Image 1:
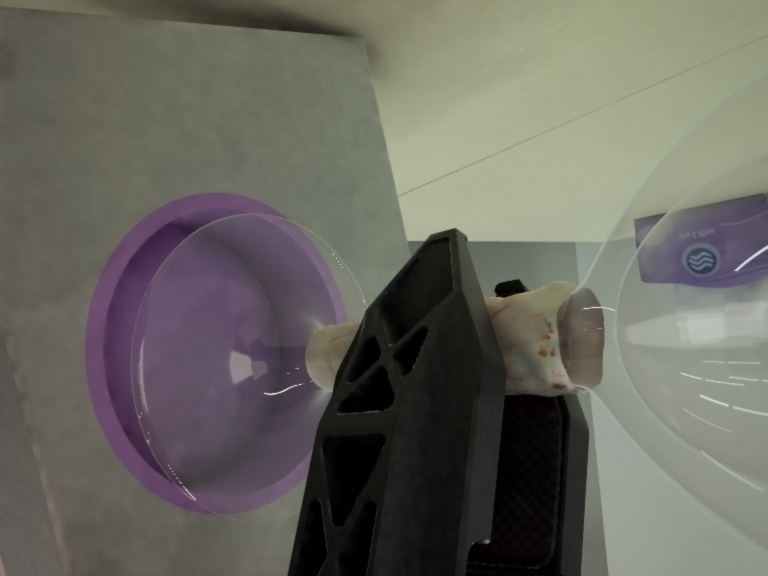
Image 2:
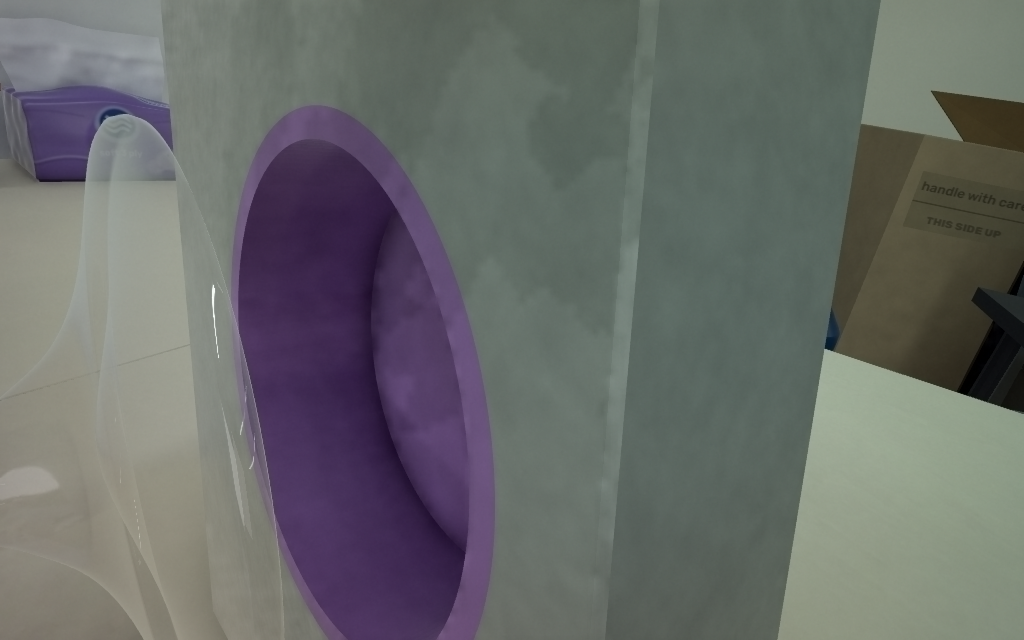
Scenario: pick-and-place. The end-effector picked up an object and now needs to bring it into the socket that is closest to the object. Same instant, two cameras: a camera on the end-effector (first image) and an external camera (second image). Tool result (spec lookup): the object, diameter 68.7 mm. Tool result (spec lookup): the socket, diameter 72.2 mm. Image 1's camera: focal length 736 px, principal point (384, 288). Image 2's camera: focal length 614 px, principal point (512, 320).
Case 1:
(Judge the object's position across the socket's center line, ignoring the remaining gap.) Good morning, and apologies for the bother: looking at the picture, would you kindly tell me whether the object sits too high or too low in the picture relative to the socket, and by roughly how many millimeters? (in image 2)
Too low, by 0.7 mm

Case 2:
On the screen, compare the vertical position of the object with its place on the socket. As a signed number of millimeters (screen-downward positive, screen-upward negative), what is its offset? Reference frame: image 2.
+0.7 mm

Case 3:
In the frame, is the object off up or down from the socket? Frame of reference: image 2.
down

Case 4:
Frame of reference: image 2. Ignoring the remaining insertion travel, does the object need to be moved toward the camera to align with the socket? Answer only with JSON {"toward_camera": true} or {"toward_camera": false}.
{"toward_camera": false}
